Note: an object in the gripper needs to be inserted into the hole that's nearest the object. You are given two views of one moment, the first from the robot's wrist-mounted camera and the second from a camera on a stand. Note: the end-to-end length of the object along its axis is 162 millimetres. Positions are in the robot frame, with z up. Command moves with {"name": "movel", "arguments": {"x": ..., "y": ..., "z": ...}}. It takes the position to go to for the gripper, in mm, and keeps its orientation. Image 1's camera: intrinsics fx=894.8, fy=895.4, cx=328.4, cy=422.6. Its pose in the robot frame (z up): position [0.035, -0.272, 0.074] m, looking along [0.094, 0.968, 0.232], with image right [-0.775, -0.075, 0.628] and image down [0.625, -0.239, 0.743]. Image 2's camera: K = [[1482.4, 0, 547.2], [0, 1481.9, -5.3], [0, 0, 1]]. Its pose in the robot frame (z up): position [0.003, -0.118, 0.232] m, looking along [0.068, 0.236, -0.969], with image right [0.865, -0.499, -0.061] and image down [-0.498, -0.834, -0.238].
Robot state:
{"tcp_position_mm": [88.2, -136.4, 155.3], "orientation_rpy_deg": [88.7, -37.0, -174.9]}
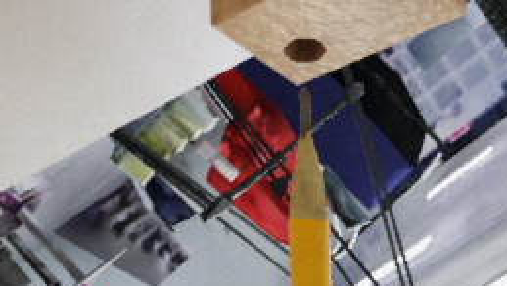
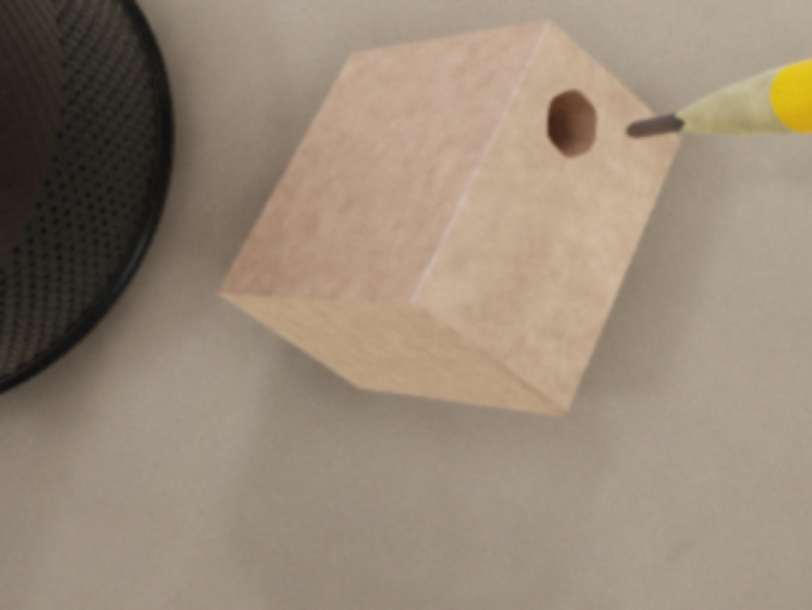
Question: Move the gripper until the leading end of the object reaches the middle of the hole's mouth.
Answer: {"name": "movel", "arguments": {"x": 83.4, "y": -131.5, "z": 150.0}}

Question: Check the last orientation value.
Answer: [88.7, -37.0, -174.9]

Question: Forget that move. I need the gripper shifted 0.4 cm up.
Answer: {"name": "movel", "arguments": {"x": 88.2, "y": -136.4, "z": 159.3}}
